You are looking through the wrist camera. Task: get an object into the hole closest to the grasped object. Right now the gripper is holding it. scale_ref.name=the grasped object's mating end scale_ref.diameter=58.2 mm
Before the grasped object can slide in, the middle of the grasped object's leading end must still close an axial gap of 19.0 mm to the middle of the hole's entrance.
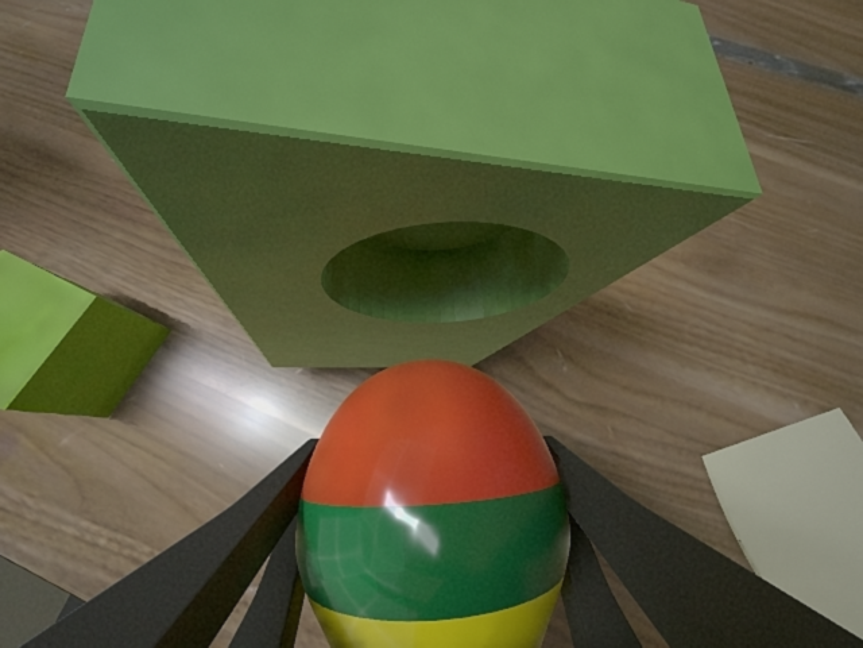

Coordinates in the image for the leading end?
(425,361)

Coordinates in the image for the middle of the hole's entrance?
(444,287)

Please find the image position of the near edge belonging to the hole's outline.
(445,221)

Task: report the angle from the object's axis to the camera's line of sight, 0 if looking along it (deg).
79.4

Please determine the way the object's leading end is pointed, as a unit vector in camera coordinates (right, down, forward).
[-0.05, -0.96, 0.28]

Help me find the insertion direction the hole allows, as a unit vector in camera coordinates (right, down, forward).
[-0.05, -0.96, 0.29]

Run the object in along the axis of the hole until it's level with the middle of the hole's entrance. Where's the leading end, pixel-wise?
(422,293)

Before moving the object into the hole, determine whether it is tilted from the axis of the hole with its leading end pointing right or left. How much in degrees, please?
0.3° left

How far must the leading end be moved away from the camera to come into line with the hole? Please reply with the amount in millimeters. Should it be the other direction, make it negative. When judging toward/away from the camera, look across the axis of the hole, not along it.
-3.7

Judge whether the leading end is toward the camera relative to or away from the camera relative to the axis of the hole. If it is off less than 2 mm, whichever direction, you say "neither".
Away

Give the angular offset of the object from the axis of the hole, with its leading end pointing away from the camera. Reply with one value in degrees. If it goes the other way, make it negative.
-0.9

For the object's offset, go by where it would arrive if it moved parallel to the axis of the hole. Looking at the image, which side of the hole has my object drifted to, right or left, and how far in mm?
Left, 5.9 mm

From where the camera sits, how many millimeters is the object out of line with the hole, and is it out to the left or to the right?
5.9 mm, to the left
